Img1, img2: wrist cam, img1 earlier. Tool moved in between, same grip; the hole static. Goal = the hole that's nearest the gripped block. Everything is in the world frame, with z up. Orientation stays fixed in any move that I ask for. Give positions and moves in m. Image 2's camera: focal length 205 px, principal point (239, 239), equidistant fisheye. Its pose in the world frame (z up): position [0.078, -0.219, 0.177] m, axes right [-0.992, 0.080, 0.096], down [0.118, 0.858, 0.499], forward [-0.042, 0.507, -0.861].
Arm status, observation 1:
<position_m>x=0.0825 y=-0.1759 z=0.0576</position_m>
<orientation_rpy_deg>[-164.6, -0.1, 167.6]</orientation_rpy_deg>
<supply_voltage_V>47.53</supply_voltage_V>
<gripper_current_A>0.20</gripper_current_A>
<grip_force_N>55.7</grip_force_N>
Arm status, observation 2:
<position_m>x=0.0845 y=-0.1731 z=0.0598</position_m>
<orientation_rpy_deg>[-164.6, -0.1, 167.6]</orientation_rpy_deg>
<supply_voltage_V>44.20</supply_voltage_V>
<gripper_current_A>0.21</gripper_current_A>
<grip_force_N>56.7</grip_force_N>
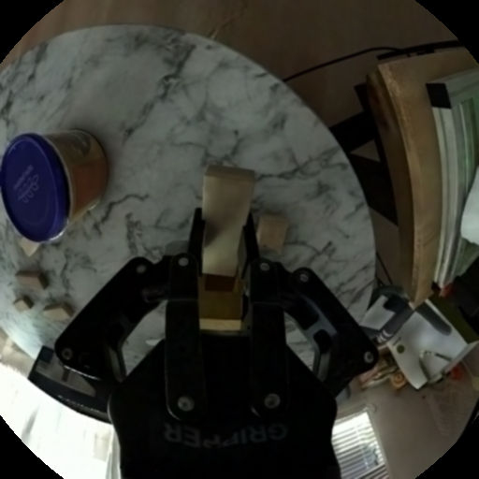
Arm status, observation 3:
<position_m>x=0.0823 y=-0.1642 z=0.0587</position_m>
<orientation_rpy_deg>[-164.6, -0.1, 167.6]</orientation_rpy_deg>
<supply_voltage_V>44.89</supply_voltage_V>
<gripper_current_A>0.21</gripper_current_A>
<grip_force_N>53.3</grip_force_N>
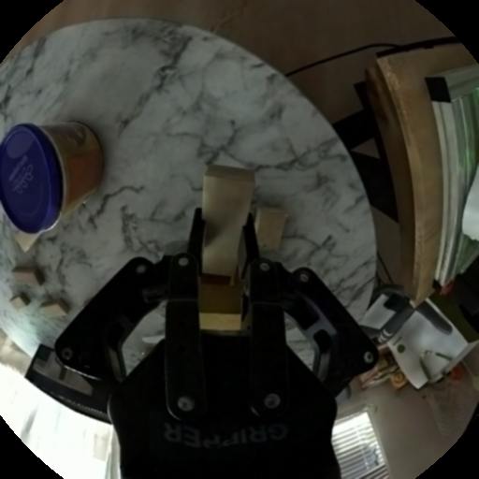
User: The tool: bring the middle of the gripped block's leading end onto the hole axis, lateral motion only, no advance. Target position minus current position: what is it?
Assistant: x=0.0007 y=0.0007 z=0.0029
